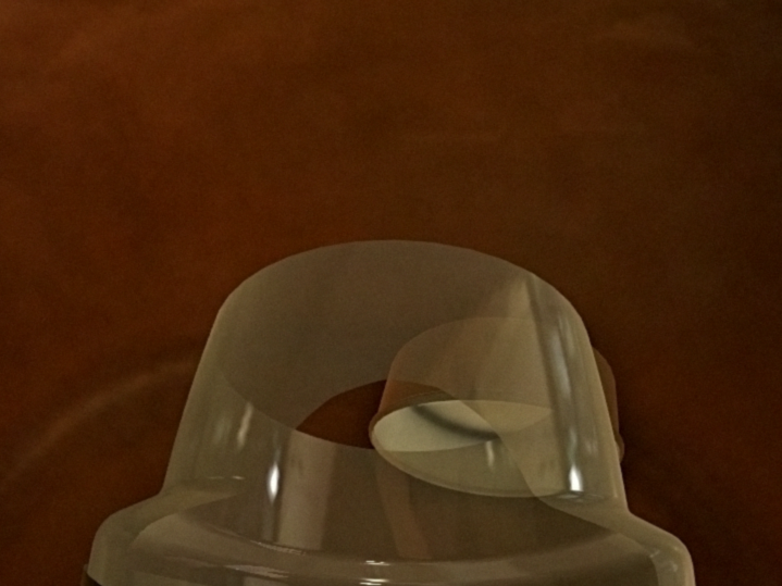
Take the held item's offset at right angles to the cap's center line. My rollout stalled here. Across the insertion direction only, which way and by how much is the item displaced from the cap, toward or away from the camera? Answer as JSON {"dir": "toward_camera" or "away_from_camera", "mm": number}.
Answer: {"dir": "toward_camera", "mm": 27}
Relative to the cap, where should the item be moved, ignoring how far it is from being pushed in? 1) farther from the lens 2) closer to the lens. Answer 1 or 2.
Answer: 1
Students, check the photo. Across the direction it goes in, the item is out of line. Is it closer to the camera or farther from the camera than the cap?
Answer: Closer
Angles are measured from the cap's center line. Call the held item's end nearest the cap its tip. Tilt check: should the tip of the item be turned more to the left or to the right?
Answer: right
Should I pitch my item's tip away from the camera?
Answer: Yes.
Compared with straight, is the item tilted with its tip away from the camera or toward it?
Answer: It's tilted with its tip toward the camera.
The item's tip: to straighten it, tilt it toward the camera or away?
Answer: Away, by 1.5°.
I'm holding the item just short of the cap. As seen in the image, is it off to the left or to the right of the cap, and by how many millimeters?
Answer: To the left, 13 mm
